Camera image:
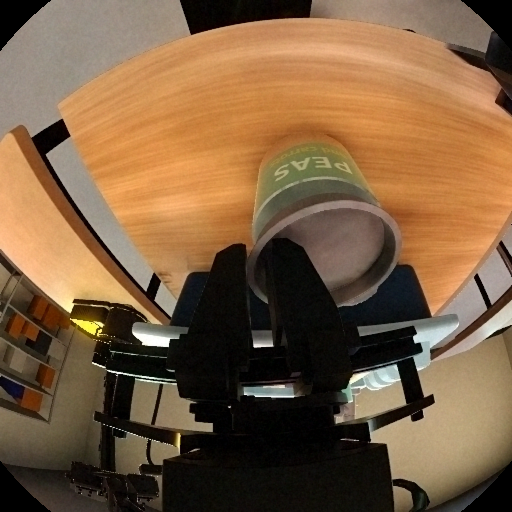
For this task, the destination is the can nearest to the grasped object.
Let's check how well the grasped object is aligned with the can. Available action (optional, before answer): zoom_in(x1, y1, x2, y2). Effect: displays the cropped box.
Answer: zoom_in(220, 80, 480, 340)
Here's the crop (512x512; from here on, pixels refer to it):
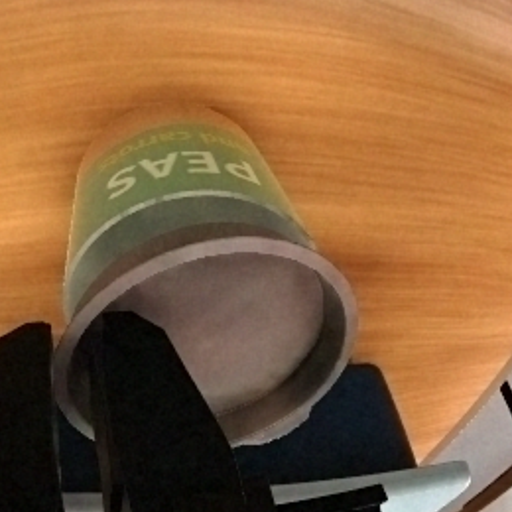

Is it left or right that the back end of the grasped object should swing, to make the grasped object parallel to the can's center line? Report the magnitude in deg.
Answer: Left, 7 deg

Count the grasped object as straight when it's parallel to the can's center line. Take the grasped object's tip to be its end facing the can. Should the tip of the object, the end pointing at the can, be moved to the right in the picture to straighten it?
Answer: Yes

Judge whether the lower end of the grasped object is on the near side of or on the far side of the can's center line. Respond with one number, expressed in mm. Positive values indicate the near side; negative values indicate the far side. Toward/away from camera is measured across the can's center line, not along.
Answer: 0

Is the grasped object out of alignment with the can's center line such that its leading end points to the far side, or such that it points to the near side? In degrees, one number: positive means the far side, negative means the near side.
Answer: 1

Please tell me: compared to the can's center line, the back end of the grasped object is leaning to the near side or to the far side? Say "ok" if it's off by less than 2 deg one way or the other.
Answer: ok
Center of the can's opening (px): (196, 308)
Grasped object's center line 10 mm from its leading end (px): (213, 373)
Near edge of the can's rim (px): (173, 197)
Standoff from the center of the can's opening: 10 mm
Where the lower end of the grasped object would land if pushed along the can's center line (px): (197, 308)
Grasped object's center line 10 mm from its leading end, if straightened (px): (208, 375)
